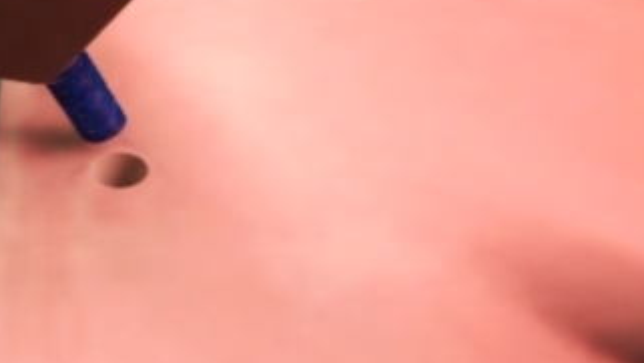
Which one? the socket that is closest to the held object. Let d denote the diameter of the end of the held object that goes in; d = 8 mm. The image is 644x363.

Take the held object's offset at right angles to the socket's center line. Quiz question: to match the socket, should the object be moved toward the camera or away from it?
Toward it

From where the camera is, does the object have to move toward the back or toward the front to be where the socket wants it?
front

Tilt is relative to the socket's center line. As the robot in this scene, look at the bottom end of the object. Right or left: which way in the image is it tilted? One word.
right

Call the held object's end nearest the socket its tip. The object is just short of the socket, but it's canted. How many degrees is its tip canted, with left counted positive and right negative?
-24°

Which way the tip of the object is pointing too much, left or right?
It points too much to the right.

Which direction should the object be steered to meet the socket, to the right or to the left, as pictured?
It should be steered to the right.

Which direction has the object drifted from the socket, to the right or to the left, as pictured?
It has drifted to the left.

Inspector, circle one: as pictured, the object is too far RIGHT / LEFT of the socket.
Left
